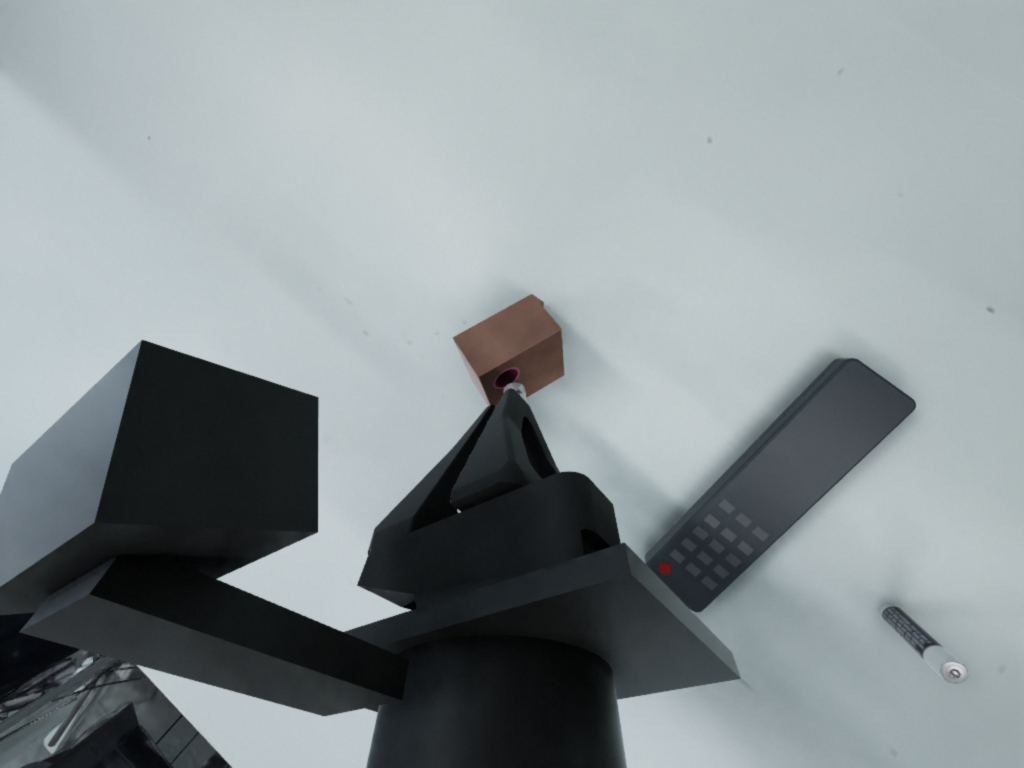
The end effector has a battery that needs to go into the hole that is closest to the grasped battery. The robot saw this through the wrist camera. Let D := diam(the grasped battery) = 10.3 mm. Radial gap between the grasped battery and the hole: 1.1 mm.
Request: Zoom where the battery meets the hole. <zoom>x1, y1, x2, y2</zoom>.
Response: <zoom>450, 340, 550, 440</zoom>
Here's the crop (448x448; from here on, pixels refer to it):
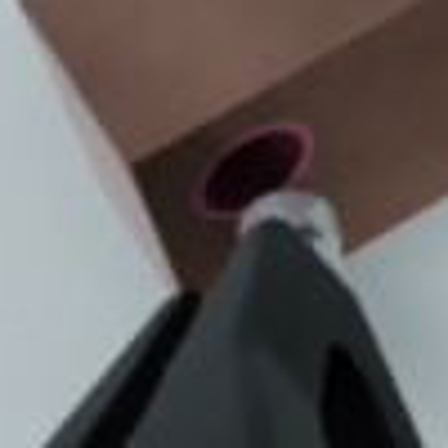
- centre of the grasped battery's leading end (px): (286, 216)
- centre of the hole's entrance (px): (253, 171)
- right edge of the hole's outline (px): (301, 138)
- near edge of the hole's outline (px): (236, 147)
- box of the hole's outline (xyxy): [203, 130, 303, 211]
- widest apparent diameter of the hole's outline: 115 px
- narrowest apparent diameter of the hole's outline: 58 px
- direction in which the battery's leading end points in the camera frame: [-0.07, -0.73, 0.68]
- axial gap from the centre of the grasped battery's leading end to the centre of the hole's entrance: 6.9 mm
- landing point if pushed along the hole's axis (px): (254, 170)
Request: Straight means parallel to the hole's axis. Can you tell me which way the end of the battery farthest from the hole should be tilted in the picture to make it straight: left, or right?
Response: Right
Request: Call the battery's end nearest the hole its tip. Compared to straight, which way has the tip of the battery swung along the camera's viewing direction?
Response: Away from the camera
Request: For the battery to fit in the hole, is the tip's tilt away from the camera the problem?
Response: Yes
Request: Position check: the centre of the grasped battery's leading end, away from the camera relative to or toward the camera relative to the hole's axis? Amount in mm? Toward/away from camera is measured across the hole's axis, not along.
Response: toward, 0.2 mm
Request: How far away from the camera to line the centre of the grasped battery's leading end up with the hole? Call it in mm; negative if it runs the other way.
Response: 0.2
